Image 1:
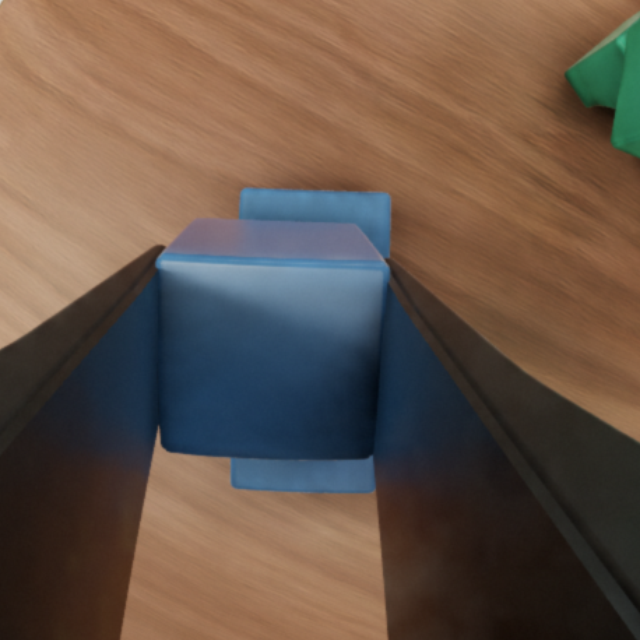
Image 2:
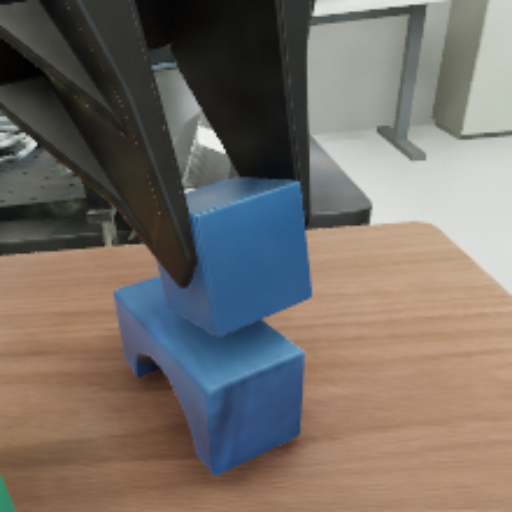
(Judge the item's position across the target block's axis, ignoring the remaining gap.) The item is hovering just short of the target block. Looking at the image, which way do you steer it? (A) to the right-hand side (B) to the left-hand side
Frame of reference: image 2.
B
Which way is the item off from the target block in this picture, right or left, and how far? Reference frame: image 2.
Right, 11 mm
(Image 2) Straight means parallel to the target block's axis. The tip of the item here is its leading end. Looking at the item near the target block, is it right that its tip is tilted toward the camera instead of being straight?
Yes
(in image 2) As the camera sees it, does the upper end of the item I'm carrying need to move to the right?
Yes
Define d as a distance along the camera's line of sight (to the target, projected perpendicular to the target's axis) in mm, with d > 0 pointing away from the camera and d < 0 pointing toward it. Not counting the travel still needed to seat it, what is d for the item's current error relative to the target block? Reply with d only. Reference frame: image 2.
-5
